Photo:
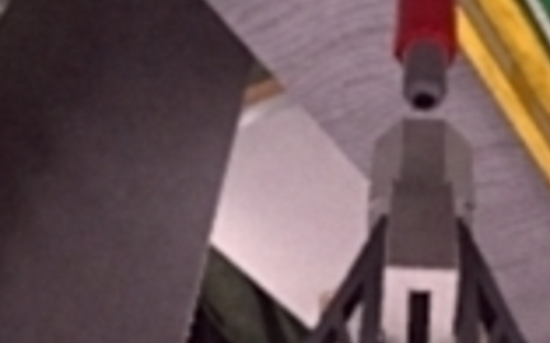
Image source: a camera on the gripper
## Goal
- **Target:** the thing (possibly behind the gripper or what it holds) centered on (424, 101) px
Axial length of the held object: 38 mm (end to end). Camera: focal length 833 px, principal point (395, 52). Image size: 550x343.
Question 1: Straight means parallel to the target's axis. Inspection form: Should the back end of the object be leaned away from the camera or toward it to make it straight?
The back end should be leaned 14° away from the camera.
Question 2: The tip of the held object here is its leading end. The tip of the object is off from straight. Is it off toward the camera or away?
away
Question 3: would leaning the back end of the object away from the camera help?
yes
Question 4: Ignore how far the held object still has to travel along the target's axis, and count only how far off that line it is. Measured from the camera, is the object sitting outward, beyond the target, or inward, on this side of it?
Inward
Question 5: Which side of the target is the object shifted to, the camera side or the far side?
The camera side, 3.5 mm.
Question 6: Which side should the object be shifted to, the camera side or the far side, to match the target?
The far side, 3.5 mm.
